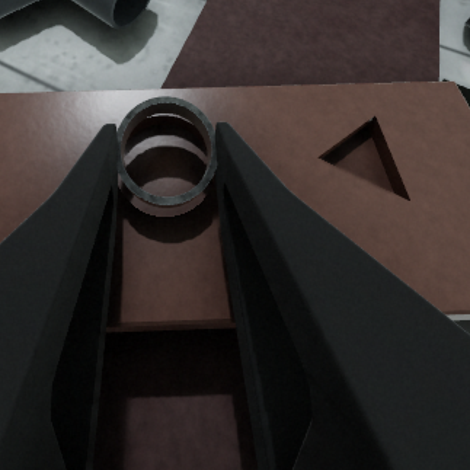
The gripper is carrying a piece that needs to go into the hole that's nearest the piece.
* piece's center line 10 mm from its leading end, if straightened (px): (166, 140)
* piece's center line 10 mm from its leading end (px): (166, 148)
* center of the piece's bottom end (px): (165, 154)
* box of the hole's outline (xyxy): [113, 115, 215, 216]
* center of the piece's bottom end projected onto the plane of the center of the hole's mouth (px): (165, 158)
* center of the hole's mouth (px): (164, 162)
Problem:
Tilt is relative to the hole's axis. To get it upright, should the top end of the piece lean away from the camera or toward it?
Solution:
away
